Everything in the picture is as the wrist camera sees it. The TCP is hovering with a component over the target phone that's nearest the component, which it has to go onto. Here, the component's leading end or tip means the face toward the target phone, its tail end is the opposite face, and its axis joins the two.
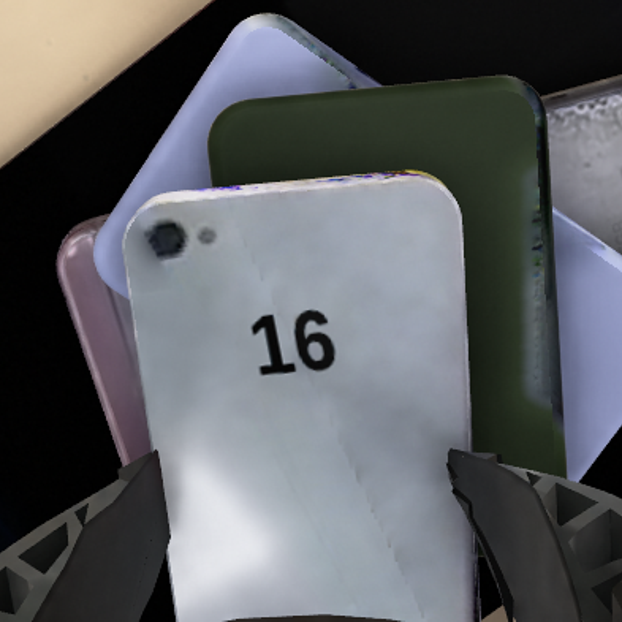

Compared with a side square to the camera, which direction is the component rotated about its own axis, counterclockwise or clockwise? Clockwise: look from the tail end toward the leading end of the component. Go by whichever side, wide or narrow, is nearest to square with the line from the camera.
Counterclockwise
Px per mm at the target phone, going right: 5.1
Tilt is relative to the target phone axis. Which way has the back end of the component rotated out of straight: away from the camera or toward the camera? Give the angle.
Away from the camera, 7°
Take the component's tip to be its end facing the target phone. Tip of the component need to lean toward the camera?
No
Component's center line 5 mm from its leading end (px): (315, 479)
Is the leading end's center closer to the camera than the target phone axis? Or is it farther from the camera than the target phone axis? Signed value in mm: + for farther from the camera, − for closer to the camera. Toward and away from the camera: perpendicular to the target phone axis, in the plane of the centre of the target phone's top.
21.0
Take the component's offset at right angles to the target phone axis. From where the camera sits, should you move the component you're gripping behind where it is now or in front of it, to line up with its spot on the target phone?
In front
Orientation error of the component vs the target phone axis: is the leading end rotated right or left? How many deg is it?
Right, 1°
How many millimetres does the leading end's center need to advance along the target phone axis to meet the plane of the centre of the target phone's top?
Can't tell exactly when looking along the axis: roughly 0 to 18 mm. A look from the side would settle it.
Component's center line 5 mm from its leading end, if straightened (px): (315, 476)
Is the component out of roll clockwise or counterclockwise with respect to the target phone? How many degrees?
0°
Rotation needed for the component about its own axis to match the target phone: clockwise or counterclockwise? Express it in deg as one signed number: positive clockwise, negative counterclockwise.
0
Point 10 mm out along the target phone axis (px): (399, 347)
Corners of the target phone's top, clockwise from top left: (203, 105), (545, 72), (572, 551), (255, 581)
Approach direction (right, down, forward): [-0.02, -0.15, 0.99]
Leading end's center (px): (315, 467)
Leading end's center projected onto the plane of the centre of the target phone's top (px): (315, 454)
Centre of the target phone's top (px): (395, 336)
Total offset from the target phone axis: 28.8 mm
